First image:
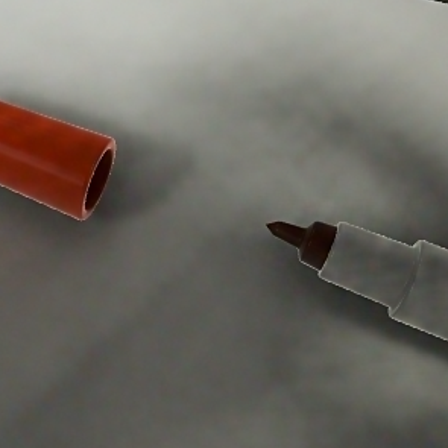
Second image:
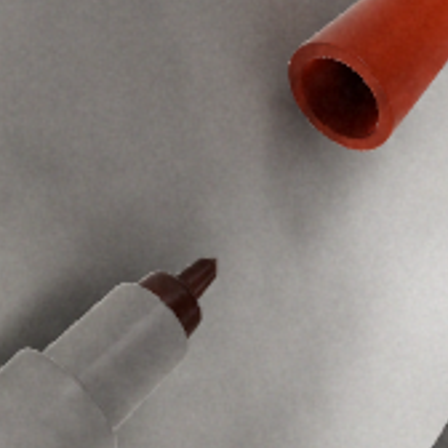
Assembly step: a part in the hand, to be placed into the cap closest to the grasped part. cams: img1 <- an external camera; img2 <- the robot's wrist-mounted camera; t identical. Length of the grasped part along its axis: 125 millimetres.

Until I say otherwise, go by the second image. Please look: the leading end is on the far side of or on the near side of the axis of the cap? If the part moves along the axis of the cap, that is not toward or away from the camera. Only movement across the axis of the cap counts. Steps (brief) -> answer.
The second image: leading end at (217, 257), cap at (337, 99)
The first image: leading end at (265, 224), cap at (99, 180)
Let g be the gap along the axis, d the offset away from the second image's camera, and s the offset downward in the second image
s ≈ 3.2 mm
In the second image it looks 24.1 mm out along the axis: 0.7 g + 0.72 d - 0.02 s = 24.1
In the first image it looks 31.3 mm out along the axis: 0.98 g + 0.21 d - 0.02 s = 31.3
Solving: g = 31.3 mm, d = 3.1 mm
=> Far side
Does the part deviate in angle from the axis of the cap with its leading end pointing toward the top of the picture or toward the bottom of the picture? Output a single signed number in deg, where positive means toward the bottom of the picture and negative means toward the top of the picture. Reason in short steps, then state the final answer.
Leading end at (217, 257)
30 mm back along its center line: (44, 423)
If it were straight, that would be at (45, 424)
The difference has a component of 1.8 px toward the top of the picture
At about 9.33 px/mm, that's 1.8 / 9.33 = 0.2 mm
Its tail end leans asin(0.2 / 30) = 0° that way
=> 0
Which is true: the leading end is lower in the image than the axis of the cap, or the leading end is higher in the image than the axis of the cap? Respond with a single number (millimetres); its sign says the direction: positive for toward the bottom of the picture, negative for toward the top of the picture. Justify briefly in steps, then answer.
Leading end at (217, 257), cap at (337, 99)
Gap along the axis ≈ 31.4 mm
Pushed straight in, it lands at (345, 127)
Its miss has a component of 25.2 px toward the bottom of the picture
Scale that way ≈ 7.75 px/mm
Offset = 25.2 / 7.75 = 3.3 mm
=> 3.3
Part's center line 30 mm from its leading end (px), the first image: (425, 286)
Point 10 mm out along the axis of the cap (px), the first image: (148, 199)
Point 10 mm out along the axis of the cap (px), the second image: (302, 134)
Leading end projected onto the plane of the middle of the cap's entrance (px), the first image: (108, 164)
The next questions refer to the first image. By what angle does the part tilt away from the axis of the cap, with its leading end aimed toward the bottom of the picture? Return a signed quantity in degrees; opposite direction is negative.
0
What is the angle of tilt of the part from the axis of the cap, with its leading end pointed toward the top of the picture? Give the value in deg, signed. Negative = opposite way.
0
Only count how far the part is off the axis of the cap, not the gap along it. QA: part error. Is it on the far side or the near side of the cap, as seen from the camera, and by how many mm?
Far side, 2.9 mm
